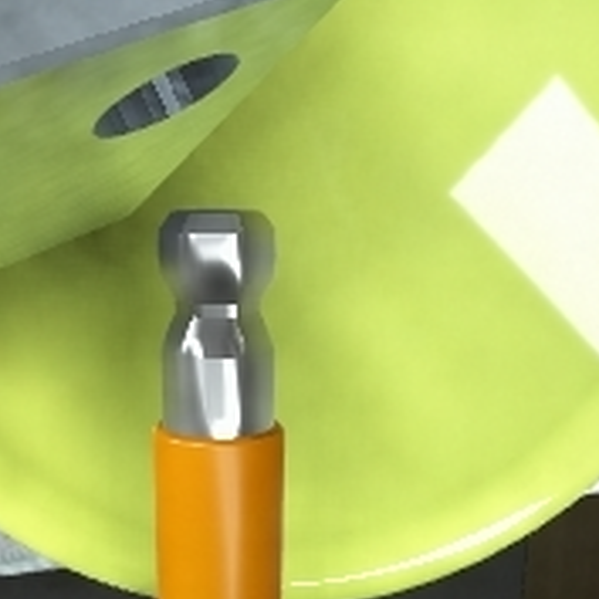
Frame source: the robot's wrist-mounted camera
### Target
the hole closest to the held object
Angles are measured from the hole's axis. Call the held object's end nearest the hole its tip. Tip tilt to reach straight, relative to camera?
7° away from the camera.
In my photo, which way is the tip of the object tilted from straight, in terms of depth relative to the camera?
Toward the camera
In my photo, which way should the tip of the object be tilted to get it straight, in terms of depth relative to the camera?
Away from the camera
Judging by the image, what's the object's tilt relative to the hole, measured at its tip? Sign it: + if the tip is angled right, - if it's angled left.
25°
